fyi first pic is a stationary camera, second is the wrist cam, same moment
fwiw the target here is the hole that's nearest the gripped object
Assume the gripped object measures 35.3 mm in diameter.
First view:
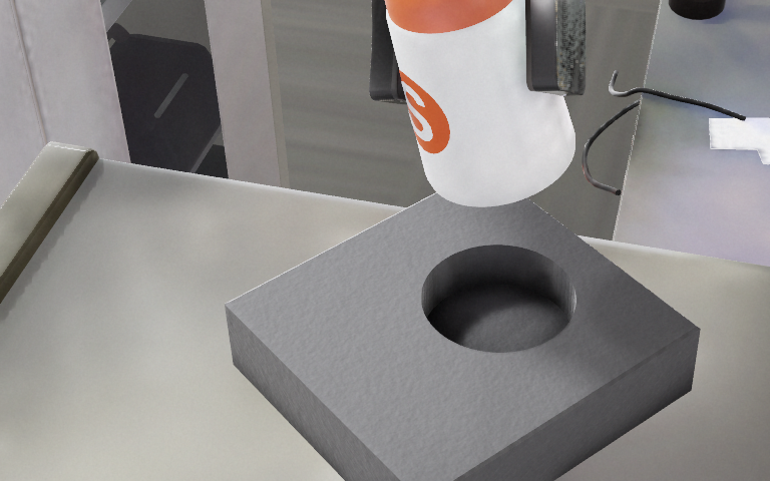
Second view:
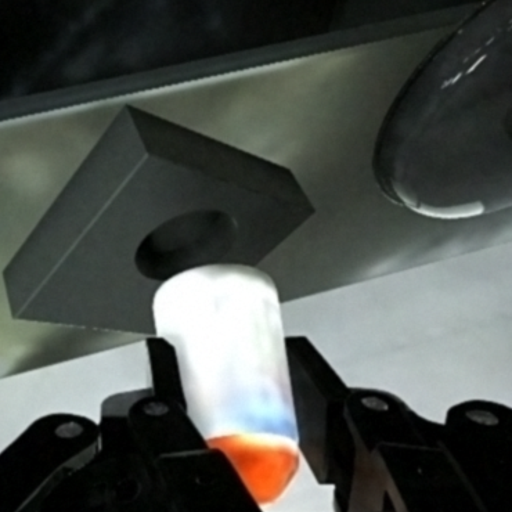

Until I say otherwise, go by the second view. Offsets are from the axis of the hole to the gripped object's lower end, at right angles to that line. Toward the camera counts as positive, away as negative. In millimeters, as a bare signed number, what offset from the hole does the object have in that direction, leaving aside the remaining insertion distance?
15.1
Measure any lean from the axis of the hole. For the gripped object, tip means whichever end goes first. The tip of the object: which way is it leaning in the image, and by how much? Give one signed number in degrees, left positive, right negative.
-13°
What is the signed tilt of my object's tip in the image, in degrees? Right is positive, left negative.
13°
